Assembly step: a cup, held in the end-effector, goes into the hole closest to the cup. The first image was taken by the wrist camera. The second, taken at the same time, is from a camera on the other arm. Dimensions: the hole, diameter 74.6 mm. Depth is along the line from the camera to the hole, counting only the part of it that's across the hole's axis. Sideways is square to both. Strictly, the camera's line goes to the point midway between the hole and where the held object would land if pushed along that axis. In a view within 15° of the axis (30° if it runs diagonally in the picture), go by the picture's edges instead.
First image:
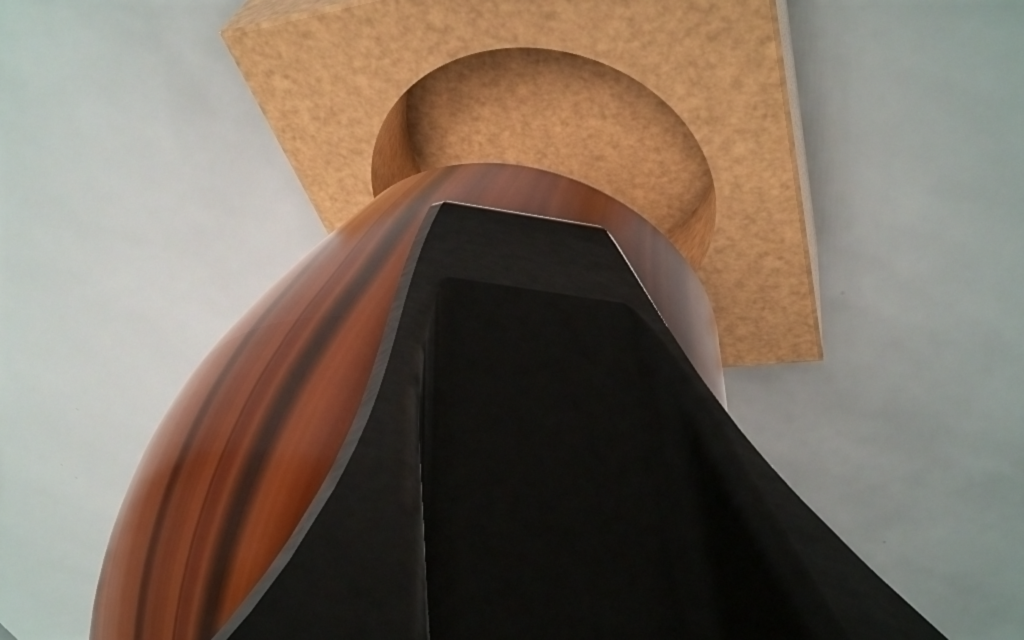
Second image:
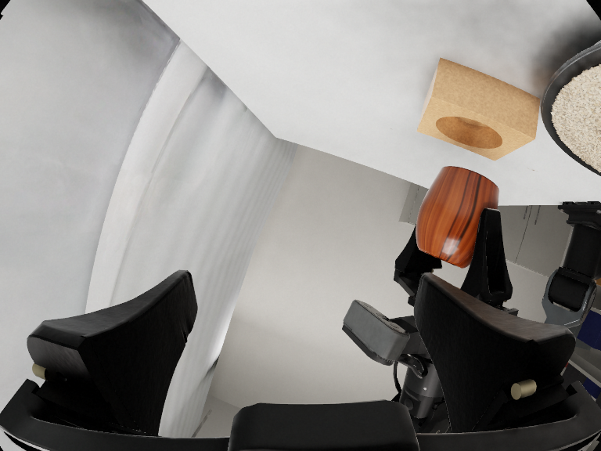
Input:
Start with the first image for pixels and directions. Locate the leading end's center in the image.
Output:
(522, 325)

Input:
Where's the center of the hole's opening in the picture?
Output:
(538, 208)

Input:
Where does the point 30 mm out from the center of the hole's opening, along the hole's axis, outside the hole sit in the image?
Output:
(511, 301)

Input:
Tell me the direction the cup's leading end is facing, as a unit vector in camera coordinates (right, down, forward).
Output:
[0.27, -0.65, 0.71]

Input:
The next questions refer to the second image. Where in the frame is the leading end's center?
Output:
(470, 180)

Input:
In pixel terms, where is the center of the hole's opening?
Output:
(468, 133)

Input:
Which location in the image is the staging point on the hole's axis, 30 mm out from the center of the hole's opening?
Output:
(462, 159)

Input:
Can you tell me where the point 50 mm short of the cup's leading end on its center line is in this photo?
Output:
(453, 228)

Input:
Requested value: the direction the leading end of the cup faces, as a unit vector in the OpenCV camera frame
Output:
[0.39, -0.92, -0.06]

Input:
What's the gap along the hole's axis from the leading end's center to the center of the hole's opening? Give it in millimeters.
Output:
50.8 mm

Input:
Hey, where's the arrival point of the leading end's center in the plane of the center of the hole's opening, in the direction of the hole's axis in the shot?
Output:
(481, 133)

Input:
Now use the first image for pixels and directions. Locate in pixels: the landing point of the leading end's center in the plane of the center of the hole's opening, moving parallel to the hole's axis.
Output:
(569, 153)

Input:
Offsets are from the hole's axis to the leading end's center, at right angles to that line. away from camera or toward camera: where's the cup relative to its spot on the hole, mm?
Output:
toward camera, 15.6 mm

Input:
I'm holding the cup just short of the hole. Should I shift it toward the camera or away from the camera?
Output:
I should shift it away from the camera.

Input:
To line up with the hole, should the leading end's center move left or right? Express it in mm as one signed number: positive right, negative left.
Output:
-3.1

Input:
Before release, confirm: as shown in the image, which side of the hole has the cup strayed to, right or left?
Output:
Right

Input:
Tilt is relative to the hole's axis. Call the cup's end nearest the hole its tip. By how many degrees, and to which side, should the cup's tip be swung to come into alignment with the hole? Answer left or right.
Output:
4.8 degrees, left

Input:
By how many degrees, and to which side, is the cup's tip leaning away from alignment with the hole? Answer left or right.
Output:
4.8 degrees, right
